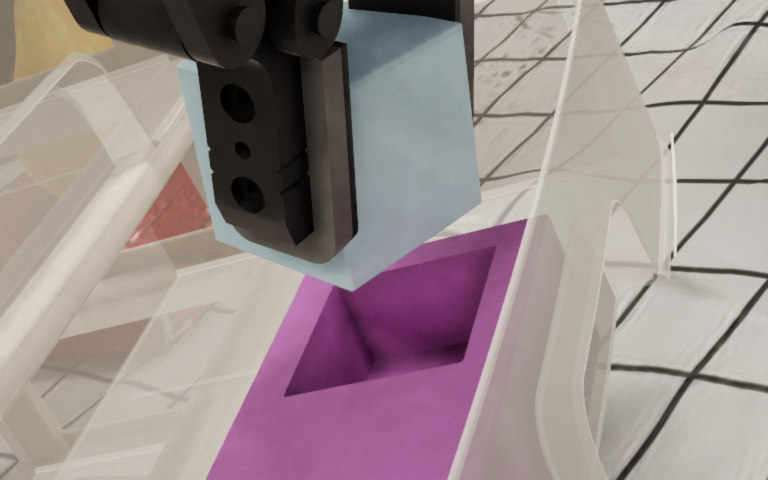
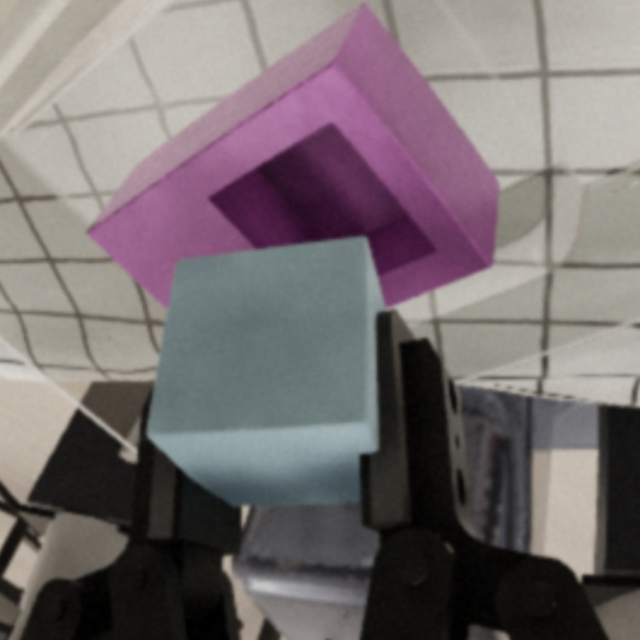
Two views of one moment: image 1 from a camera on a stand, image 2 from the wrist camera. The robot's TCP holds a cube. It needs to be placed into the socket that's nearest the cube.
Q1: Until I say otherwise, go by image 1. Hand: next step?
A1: Swing the cube's back end 15 deg to the left and 5 deg away from the viewer, pivoting on its leading end. Roll it 28 deg anticlockwise, as seen from its back end. Move the cube 1 mm to the left and 1 mm away from the viewer. Then slide it straight in.
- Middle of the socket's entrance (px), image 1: (392, 319)
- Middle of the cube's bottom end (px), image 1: (348, 222)
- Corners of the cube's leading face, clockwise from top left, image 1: (215, 241), (345, 162), (483, 203), (352, 293)
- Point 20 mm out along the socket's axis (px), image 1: (349, 234)
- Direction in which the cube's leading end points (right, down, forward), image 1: [0.13, 0.86, 0.49]
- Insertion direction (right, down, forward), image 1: [0.40, 0.80, 0.44]
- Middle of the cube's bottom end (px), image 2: (292, 302)
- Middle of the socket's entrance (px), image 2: (320, 223)
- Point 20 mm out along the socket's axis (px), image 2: (295, 285)
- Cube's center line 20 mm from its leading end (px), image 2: (287, 394)
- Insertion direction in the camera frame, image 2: [0.29, -0.69, 0.67]
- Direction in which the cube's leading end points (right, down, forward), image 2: [0.07, -0.82, 0.57]
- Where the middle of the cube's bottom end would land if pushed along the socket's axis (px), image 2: (321, 229)
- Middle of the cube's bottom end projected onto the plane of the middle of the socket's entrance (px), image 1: (398, 320)

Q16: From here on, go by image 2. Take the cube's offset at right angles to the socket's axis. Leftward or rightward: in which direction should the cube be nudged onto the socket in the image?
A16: Leftward

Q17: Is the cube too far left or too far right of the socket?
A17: right

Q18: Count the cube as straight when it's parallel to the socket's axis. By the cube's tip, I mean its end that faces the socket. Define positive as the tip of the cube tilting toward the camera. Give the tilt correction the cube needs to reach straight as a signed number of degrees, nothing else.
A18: -7

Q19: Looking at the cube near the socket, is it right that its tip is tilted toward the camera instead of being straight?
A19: Yes
